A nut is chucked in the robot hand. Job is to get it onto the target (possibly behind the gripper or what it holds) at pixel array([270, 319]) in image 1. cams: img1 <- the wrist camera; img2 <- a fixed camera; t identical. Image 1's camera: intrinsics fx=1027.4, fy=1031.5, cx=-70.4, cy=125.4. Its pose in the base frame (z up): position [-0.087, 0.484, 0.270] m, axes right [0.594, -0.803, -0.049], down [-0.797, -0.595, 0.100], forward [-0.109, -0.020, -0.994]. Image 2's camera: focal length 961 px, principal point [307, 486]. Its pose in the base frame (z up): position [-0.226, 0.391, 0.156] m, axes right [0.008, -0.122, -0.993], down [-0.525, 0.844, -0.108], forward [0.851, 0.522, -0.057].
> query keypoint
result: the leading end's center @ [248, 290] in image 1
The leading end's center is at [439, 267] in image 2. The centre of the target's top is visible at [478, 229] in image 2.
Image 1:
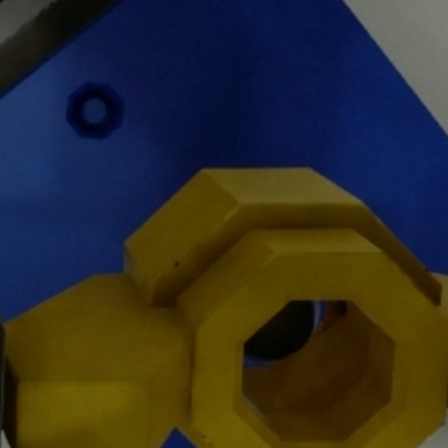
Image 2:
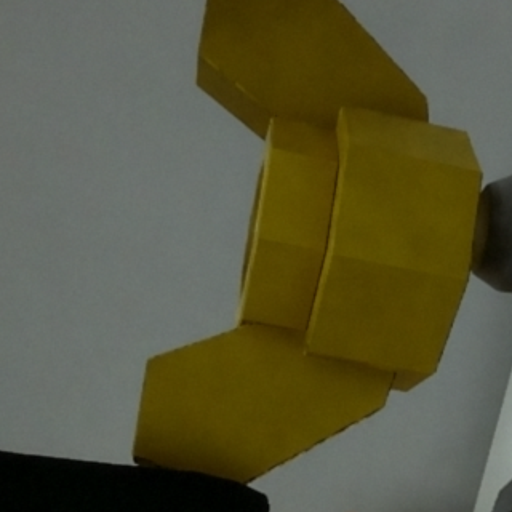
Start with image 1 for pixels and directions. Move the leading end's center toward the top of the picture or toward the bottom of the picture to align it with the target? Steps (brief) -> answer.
Leading end at [248, 290], target at [270, 319]
Gap along the axis ≈ 4.1 mm
Pushed straight on, it lands at [240, 283]
Its miss has a component of 35.5 px toward the top of the picture
Scale that way ≈ 7.07 px/mm
Offset = 35.5 / 7.07 = 5.0 mm
Answer: down
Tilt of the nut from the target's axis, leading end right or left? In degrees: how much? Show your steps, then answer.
Leading end at [248, 290]
30 mm back along its center line: [332, 388]
If it were straight, that would be at [321, 364]
The difference has a component of 12.3 px right
At about 9.6 px/mm, that's 12.3 / 9.6 = 1.3 mm
Its rear end leans asin(1.3 / 30) = 2° that way, so its leading end points left
Answer: left, 2°
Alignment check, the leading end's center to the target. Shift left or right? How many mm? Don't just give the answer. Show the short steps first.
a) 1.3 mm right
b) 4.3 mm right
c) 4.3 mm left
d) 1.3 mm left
Leading end at [248, 290], target at [270, 319]
Gap along the axis ≈ 4.1 mm
Pushed straight on, it lands at [240, 283]
Its miss has a component of 31.4 px left
Scale that way ≈ 7.3 px/mm
Offset = 31.4 / 7.3 = 4.3 mm
Answer: b
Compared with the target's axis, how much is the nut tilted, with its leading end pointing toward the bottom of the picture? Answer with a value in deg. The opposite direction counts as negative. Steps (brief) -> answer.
Leading end at [248, 290]
30 mm back along its center line: [332, 388]
If it were straight, that would be at [321, 364]
The difference has a component of 24.7 px toward the bottom of the picture
At about 9.2 px/mm, that's 24.7 / 9.2 = 2.7 mm
Its rear end leans asin(2.7 / 30) = 5° that way, so its leading end points toward the top of the picture
Answer: -5
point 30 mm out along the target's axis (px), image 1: [347, 397]
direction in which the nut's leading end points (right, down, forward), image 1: [0.01, -0.19, 0.98]
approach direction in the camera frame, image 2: [0.99, 0.11, 0.06]
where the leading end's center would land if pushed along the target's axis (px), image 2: [467, 271]
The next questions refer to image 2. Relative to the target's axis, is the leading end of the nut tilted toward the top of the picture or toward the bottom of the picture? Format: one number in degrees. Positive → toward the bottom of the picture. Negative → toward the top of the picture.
4
